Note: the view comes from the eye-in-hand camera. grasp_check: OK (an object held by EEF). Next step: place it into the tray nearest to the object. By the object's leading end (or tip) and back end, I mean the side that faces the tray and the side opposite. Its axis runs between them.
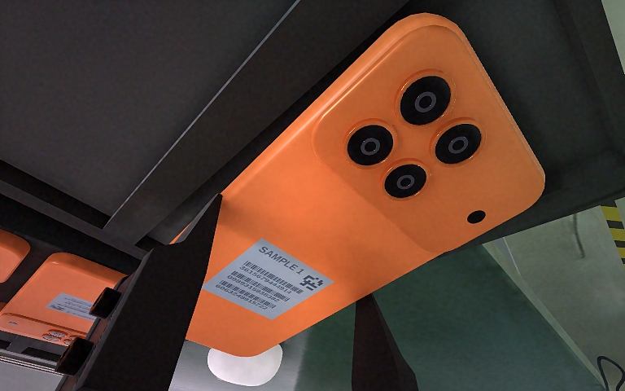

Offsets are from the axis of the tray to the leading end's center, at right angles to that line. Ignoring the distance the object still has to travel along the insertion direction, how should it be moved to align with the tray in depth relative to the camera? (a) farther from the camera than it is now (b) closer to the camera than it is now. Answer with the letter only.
a
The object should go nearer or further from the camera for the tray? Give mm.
Further, 10.9 mm.
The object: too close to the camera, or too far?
Too close
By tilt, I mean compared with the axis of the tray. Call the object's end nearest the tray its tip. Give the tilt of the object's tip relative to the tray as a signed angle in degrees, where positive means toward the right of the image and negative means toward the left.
-7°
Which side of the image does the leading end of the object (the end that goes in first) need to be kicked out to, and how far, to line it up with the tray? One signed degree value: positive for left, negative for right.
-7°
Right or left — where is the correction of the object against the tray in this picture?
Right
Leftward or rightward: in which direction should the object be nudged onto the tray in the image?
Rightward
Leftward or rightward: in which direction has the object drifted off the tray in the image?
Leftward
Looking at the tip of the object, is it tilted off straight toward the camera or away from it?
Away
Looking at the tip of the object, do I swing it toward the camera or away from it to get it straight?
Toward
